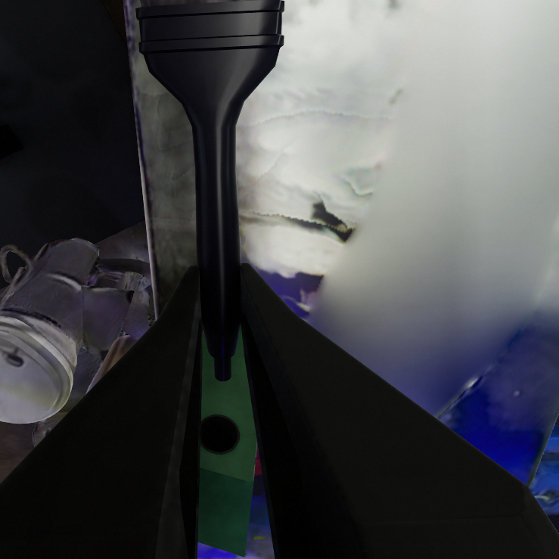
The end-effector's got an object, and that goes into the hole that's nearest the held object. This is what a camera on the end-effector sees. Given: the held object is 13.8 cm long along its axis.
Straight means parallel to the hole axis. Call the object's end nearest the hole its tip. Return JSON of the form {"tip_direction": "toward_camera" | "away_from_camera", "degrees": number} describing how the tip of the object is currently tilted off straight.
{"tip_direction": "toward_camera", "degrees": 2}
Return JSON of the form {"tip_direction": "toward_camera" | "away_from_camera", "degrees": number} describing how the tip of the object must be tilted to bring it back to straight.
{"tip_direction": "away_from_camera", "degrees": 2}
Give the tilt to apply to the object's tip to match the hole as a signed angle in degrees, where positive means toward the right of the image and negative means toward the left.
-5°
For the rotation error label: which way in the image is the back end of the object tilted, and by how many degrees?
Left, 5°
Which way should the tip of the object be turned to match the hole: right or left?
Left
